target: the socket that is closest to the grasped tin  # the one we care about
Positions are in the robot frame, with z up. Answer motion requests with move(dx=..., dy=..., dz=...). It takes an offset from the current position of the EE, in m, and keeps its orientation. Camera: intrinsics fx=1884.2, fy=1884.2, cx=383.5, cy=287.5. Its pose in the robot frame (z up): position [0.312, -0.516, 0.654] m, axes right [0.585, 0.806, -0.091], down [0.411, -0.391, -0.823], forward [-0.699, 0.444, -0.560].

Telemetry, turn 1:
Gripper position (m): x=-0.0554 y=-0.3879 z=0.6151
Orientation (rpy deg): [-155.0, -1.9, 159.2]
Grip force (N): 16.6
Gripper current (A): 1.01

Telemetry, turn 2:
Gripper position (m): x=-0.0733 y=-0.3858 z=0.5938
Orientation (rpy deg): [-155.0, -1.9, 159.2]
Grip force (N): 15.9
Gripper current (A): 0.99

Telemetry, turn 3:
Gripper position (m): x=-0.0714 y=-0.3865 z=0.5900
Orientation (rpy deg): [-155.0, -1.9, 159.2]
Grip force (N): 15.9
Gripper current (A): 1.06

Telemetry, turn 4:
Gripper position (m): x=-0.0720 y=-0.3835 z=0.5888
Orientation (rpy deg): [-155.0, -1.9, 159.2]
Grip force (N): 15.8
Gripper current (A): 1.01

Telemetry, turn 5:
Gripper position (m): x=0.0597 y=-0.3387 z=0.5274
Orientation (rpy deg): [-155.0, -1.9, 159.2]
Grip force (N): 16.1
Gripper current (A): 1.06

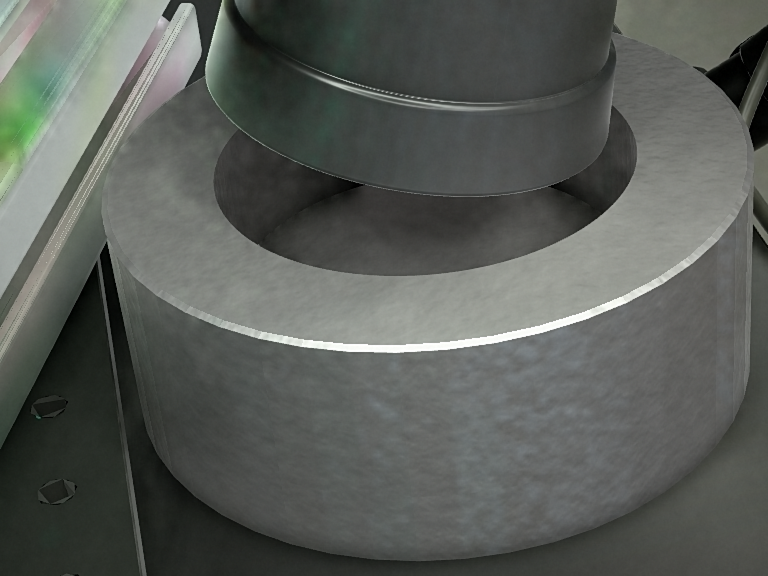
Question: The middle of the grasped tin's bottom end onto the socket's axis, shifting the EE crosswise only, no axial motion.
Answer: move(dx=0.0067, dy=-0.0022, dz=0.0000)

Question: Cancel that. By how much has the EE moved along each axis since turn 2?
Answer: x=0.1330 y=0.0471 z=-0.0664
